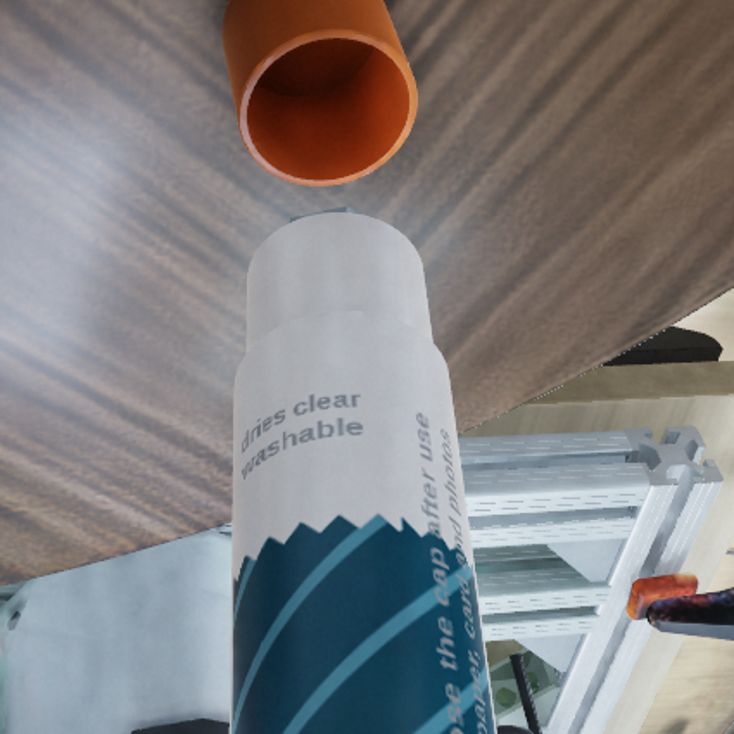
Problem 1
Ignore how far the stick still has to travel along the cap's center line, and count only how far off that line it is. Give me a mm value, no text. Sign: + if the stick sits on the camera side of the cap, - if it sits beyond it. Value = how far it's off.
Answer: -4.1

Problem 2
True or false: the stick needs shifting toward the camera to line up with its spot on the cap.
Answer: True

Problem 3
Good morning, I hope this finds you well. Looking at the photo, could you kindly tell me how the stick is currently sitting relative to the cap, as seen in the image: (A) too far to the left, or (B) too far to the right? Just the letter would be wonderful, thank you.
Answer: A

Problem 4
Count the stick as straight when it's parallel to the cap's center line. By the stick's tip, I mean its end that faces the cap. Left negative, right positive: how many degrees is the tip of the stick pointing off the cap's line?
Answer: 8°

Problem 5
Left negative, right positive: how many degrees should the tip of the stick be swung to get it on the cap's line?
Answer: -8°
